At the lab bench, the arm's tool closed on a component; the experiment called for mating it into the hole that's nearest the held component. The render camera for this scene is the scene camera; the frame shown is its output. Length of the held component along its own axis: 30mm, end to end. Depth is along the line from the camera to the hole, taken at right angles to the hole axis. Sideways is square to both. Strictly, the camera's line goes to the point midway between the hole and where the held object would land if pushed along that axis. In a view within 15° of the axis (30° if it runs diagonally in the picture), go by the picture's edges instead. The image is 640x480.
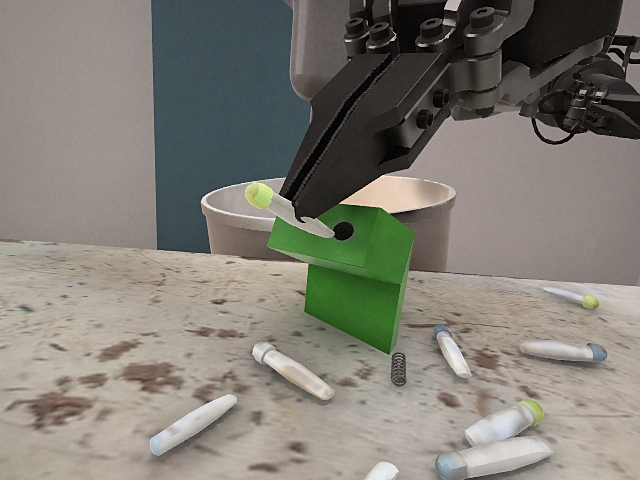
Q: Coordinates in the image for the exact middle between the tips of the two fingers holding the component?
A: [281, 223]
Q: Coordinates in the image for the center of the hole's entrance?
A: [342, 231]
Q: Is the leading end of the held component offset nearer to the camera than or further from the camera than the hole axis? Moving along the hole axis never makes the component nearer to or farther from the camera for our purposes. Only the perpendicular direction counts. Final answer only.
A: Further
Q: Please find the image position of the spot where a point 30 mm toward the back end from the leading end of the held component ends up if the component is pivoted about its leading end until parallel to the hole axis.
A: [252, 195]
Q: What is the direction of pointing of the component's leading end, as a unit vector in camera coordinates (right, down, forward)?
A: [0.63, 0.35, 0.70]
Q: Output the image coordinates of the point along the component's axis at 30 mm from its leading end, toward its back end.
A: [249, 188]
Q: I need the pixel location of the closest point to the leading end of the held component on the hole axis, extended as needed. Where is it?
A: [335, 227]
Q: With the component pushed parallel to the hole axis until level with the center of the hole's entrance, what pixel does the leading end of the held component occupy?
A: [336, 238]
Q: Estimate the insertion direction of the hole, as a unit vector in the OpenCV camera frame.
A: [0.59, 0.29, 0.75]
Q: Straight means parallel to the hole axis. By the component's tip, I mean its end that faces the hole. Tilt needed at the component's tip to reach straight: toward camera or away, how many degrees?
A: Away, 5°
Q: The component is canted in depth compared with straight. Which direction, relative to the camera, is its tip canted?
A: Toward the camera
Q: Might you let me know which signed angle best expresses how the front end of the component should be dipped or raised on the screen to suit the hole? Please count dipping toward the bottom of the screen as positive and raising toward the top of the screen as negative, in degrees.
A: -2°
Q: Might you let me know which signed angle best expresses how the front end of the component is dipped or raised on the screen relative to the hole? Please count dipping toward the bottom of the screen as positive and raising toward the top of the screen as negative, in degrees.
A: +2°
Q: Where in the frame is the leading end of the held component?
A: [328, 234]
